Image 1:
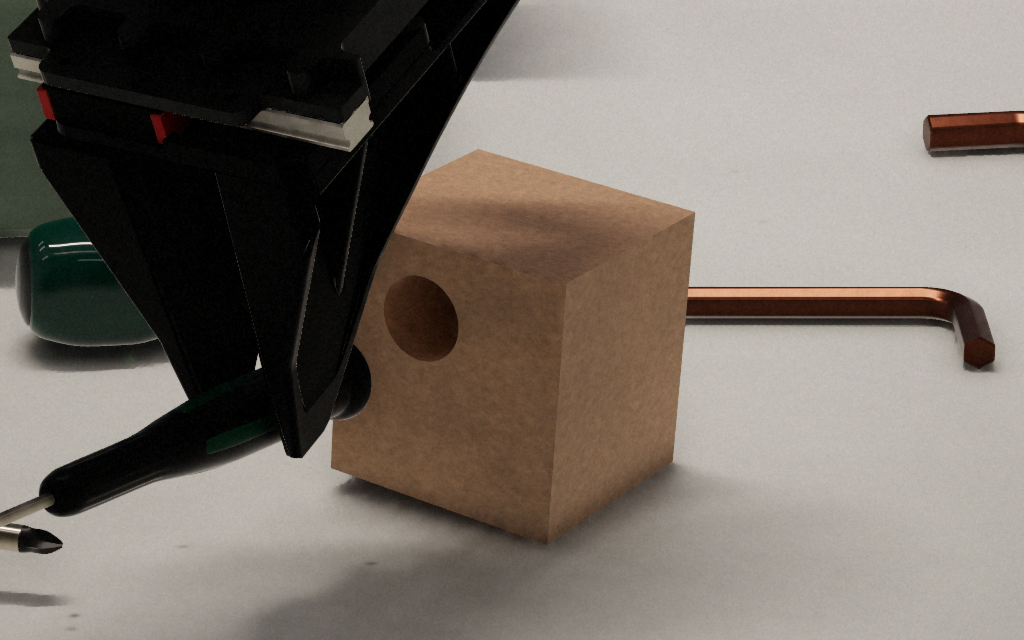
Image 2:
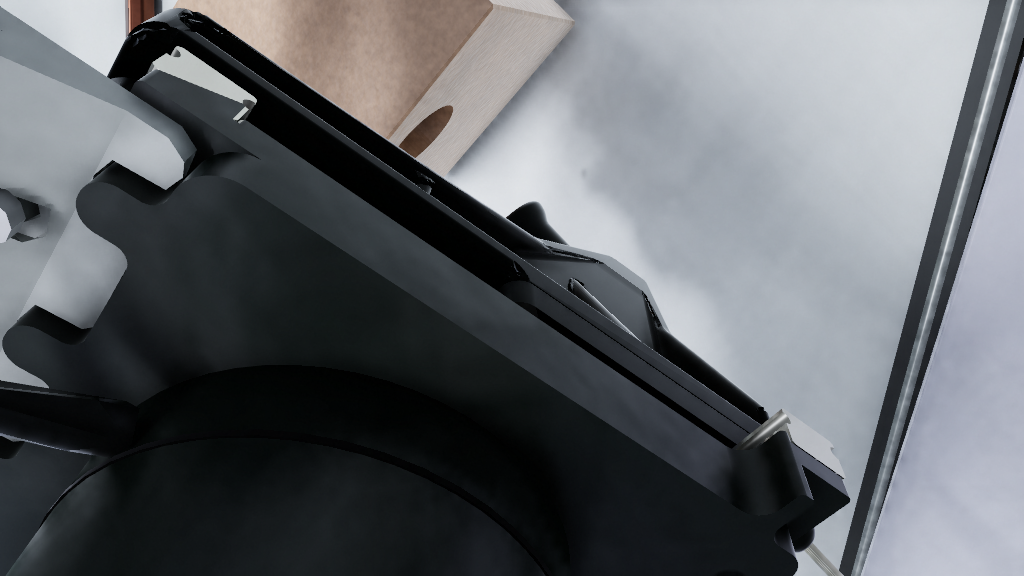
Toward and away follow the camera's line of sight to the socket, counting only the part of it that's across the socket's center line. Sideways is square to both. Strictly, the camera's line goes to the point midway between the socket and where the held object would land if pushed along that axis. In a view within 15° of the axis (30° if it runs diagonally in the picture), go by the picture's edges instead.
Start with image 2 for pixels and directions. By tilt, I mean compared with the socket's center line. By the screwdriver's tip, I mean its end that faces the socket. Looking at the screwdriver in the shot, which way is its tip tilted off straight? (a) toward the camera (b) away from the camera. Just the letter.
b
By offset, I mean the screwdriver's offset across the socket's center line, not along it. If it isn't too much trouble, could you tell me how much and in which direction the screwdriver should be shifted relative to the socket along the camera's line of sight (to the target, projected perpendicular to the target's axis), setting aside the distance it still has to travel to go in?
5.6 mm toward the camera
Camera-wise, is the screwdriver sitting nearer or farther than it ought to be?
farther
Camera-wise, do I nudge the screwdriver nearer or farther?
nearer
